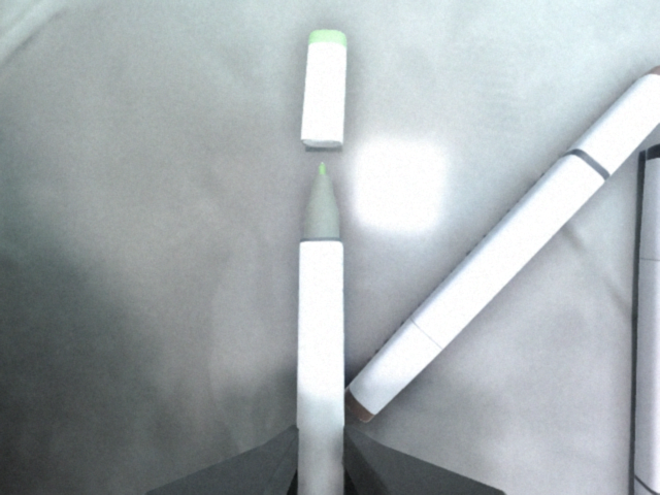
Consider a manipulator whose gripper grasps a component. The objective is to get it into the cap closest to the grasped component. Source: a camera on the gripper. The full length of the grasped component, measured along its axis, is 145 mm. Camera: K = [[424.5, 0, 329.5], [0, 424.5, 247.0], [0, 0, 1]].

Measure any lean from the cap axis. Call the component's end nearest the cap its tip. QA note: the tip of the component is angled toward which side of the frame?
Left
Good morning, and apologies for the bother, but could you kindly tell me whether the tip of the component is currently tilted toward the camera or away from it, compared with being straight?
Away
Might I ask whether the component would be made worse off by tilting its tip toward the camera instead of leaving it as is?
No
